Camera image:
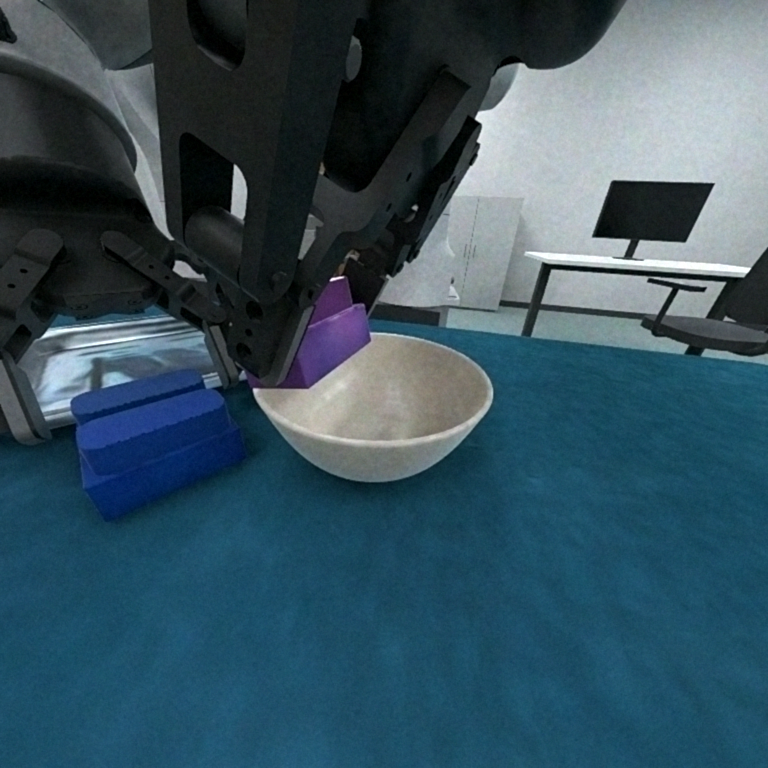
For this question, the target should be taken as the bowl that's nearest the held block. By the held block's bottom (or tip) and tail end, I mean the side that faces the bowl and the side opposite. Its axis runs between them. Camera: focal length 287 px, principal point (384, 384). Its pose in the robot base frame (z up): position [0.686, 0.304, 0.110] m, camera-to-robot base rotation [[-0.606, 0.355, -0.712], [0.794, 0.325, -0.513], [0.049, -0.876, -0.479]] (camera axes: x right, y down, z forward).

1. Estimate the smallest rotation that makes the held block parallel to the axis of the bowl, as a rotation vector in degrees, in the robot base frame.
[-14, -3, 0]
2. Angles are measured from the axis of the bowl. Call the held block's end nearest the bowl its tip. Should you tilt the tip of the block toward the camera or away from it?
away
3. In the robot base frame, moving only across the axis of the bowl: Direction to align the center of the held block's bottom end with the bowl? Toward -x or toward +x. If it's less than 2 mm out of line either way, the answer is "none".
-x
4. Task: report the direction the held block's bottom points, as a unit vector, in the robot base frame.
[-0.06, 0.24, -0.97]
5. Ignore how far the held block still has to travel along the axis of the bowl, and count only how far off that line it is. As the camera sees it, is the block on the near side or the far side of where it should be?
the near side
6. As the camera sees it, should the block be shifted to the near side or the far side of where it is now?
the far side
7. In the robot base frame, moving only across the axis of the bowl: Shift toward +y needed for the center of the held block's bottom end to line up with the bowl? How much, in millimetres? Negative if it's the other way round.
17
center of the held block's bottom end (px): (319, 362)
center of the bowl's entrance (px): (375, 369)
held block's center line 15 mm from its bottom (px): (311, 332)
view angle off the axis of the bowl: 64°
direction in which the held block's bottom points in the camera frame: [0.17, 0.91, 0.39]
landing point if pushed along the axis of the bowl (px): (320, 373)
